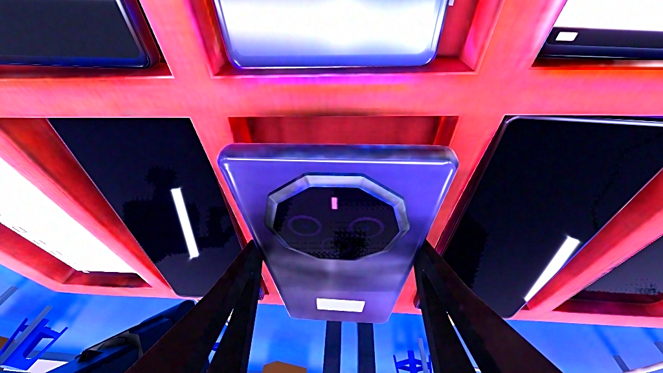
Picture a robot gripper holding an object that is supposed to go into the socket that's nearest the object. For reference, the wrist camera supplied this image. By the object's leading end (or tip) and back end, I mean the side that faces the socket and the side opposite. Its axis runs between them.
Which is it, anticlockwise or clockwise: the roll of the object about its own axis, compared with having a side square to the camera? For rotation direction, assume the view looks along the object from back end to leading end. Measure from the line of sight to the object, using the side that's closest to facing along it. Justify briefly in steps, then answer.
Across its leading end, its midline runs from [271, 259] to [405, 265]
Square to the camera, that would run from [270, 258] to [405, 265]
So it's rolled about 2° anticlockwise
Answer: Anticlockwise

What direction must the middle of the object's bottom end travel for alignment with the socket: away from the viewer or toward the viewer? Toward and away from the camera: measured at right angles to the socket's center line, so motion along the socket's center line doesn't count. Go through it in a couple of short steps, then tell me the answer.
Leading end at [337, 262], socket at [339, 241]
Gap along the axis ≈ 15.9 mm
Pushed straight in, it lands at [338, 239]
Its miss has a component of 2.2 px toward the viewer
Scale that way ≈ 0.96 px/mm
Offset = 2.2 / 0.96 = 2.3 mm
Answer: Away

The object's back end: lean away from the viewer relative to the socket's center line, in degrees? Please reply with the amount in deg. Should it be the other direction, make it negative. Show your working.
If it were straight, the object would be seen about 59° from end-on
It's seen about 63° from end-on
Its back end leans 63 - 59 = 4° away from the viewer, so its leading end points toward the viewer
Answer: +4

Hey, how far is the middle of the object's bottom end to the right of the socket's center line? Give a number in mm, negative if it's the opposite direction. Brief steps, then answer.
Leading end at [337, 262], socket at [339, 241]
Gap along the axis ≈ 15.9 mm
Pushed straight in, it lands at [338, 239]
Its miss has a component of 1.0 px to the left
Scale that way ≈ 1.6 px/mm
Offset = 1.0 / 1.6 = 0.6 mm
Answer: -0.6

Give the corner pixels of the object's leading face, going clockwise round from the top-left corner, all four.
[220, 140], [456, 142], [386, 313], [291, 308]

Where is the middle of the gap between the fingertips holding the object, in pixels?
[336, 244]

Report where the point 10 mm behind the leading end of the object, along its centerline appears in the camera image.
[336, 279]

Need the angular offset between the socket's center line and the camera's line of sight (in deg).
55°

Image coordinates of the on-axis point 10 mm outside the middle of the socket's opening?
[338, 255]

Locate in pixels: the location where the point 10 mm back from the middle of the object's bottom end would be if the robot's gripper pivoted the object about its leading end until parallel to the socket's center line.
[336, 278]

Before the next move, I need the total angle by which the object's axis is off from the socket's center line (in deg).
4°
